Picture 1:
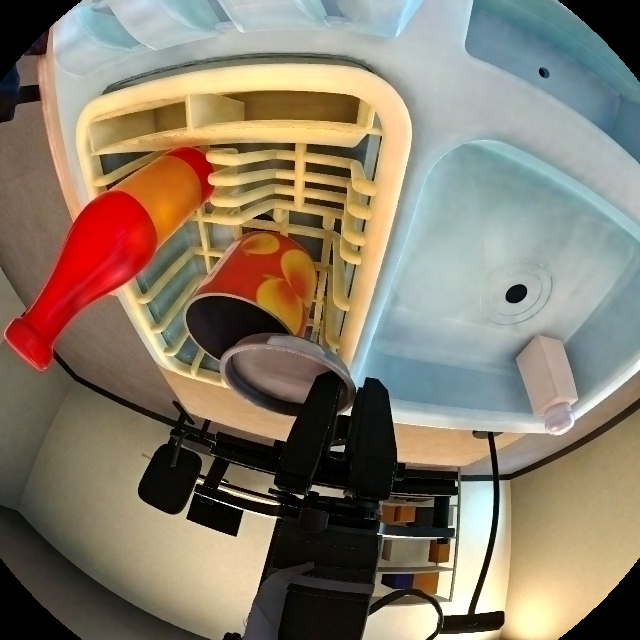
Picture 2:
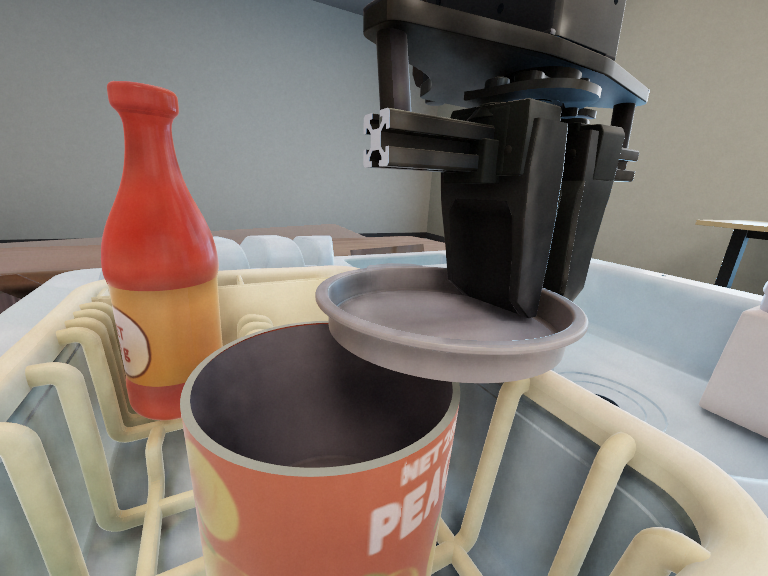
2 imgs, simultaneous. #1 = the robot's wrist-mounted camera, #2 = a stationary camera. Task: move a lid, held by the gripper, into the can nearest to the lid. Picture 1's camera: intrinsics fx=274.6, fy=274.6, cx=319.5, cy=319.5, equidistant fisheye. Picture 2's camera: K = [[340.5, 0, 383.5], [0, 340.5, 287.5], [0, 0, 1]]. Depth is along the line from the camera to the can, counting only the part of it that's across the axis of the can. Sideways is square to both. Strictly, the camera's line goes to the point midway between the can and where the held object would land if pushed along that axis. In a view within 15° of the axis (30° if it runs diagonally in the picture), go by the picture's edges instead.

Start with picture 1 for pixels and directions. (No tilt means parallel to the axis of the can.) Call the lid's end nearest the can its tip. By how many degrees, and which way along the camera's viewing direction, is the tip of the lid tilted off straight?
2° away from the camera
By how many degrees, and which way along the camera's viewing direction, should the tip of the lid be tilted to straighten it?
2° toward the camera
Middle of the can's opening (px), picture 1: (238, 339)
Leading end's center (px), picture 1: (289, 373)
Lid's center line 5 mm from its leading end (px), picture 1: (287, 382)
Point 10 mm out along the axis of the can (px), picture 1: (231, 355)
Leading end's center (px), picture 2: (440, 323)
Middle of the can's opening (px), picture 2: (329, 371)
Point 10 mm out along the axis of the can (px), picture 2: (329, 333)
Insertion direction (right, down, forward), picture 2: [-0.06, 0.95, 0.29]
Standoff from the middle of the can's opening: 10.0 mm
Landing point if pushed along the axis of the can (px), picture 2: (436, 357)
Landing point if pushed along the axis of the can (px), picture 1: (294, 357)
